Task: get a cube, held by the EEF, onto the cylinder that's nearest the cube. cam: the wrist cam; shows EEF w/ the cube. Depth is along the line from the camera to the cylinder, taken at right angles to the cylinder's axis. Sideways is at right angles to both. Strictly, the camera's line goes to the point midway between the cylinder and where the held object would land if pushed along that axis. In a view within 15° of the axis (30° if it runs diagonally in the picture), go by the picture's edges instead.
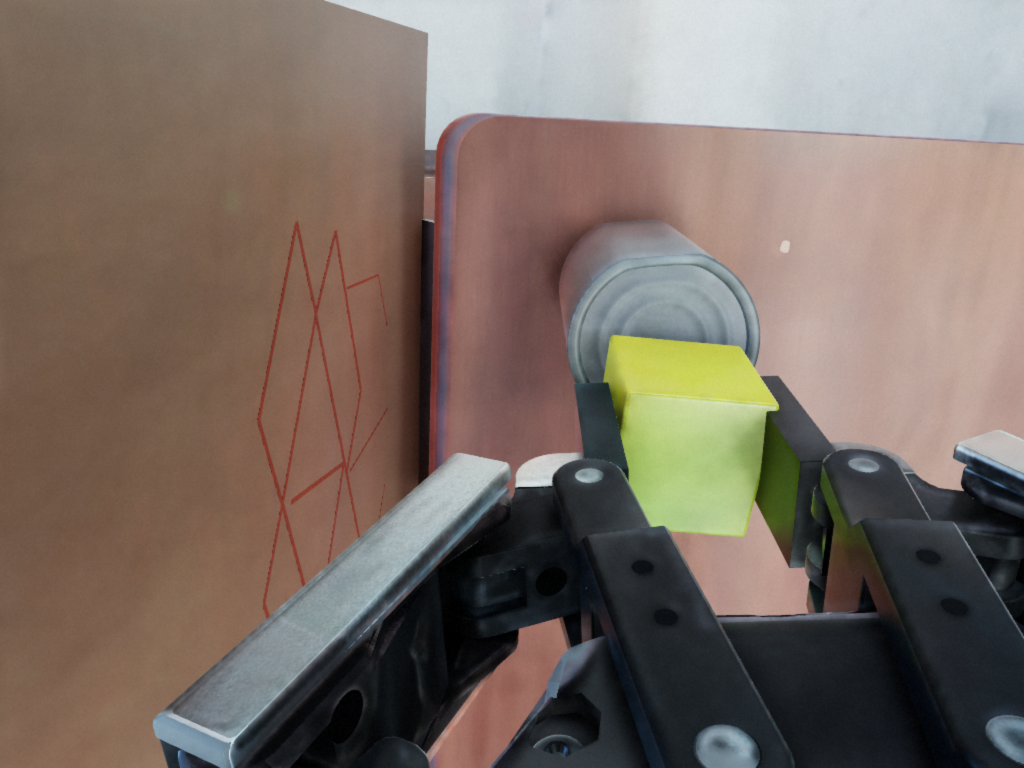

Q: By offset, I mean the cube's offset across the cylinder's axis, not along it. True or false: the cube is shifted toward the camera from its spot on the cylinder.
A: False
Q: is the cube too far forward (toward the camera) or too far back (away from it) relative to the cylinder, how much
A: too far back, 11 mm
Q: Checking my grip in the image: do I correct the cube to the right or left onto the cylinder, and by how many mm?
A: Right, 6 mm
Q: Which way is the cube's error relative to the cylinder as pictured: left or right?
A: Left
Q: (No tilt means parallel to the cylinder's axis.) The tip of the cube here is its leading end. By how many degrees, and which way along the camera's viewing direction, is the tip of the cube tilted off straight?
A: 7° toward the camera
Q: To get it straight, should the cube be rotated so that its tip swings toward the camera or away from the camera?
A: Away from the camera
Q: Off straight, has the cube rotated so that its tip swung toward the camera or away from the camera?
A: Toward the camera
